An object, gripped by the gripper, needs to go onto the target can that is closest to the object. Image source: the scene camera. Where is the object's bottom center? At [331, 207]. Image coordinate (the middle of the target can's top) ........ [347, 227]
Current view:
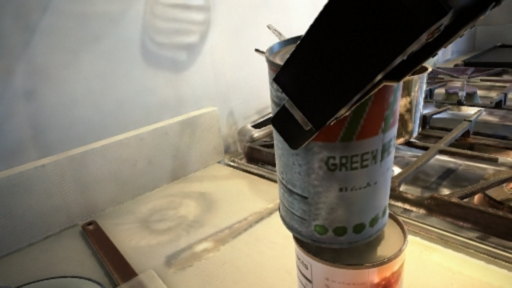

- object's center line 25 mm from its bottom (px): [332, 179]
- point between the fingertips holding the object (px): [318, 114]
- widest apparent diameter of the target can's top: 116 px
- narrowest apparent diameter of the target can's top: 66 px
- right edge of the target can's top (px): [407, 229]
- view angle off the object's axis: 49 deg
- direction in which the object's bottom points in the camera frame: [0.10, 0.86, 0.50]
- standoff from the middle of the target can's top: 8.1 mm
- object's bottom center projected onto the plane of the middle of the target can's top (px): [332, 217]
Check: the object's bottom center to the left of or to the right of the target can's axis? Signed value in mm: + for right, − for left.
-10.3
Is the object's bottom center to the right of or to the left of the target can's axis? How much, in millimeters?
10.3 mm left
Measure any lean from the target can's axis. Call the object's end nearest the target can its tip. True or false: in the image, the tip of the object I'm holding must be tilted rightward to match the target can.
True
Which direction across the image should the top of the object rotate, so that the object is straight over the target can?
Left
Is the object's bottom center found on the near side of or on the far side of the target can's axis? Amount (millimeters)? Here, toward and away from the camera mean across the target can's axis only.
12.0 mm to the far side
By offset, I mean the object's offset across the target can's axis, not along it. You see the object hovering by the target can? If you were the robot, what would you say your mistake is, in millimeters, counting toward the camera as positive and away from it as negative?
-12.0 mm
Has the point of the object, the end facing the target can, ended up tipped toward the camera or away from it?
Away from it
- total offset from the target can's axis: 15.8 mm
